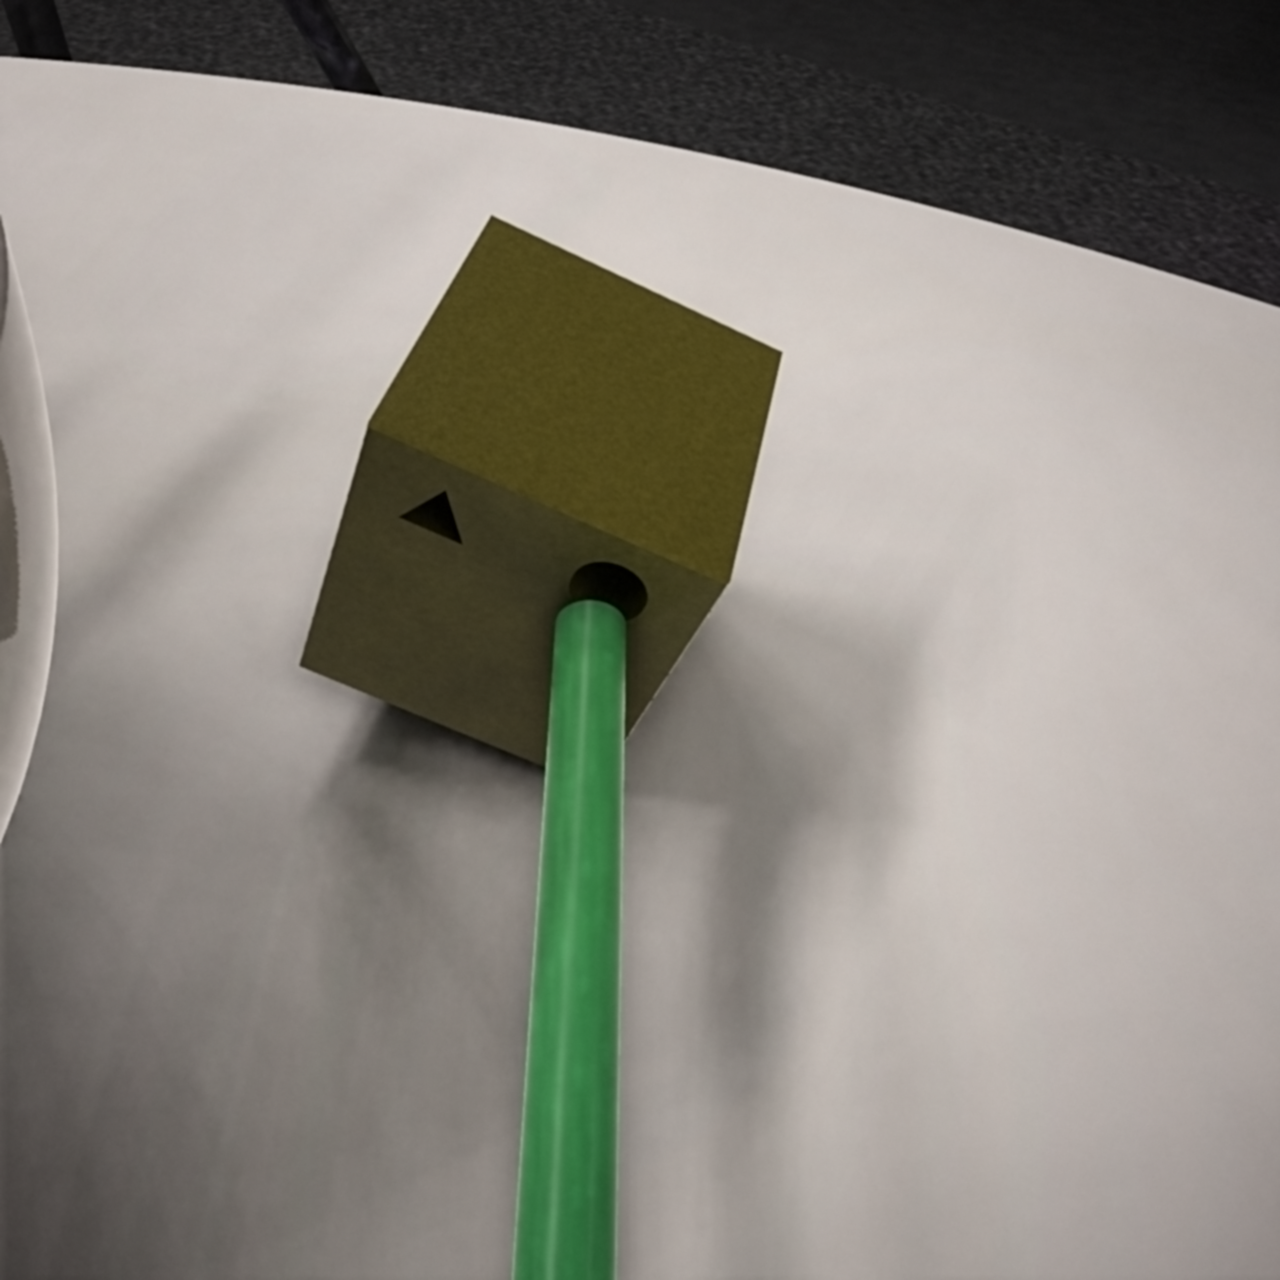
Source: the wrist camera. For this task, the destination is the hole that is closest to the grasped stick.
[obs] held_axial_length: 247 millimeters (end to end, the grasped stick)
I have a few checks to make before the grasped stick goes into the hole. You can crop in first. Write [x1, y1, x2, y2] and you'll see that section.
[460, 540, 800, 880]
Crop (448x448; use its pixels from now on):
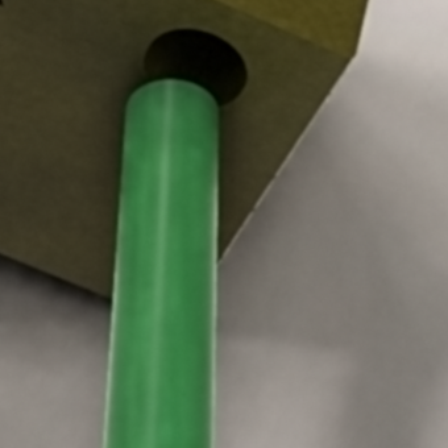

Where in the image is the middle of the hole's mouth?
[195, 69]

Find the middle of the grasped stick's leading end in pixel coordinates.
[172, 111]

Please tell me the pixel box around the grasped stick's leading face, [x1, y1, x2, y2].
[126, 79, 218, 143]

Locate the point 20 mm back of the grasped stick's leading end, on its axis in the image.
[163, 297]

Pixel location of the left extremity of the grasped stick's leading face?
[126, 103]

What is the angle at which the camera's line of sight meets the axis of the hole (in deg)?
46

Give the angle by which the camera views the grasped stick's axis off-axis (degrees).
47

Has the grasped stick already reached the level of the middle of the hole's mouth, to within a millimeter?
Yes

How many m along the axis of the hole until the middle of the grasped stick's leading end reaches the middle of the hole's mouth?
0.001 m

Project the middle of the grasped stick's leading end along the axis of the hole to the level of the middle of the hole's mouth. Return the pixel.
[175, 104]

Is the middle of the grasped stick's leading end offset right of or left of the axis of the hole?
Left

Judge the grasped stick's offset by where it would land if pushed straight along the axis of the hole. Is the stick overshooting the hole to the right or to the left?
left

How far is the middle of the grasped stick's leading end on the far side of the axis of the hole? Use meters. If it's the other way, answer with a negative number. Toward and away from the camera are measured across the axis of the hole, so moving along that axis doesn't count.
+0.005

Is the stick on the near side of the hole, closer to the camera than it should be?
No

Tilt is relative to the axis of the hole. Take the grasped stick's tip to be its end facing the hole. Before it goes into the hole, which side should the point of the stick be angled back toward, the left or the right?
It should be angled back toward the right.

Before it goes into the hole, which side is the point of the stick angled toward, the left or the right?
It's angled toward the left.
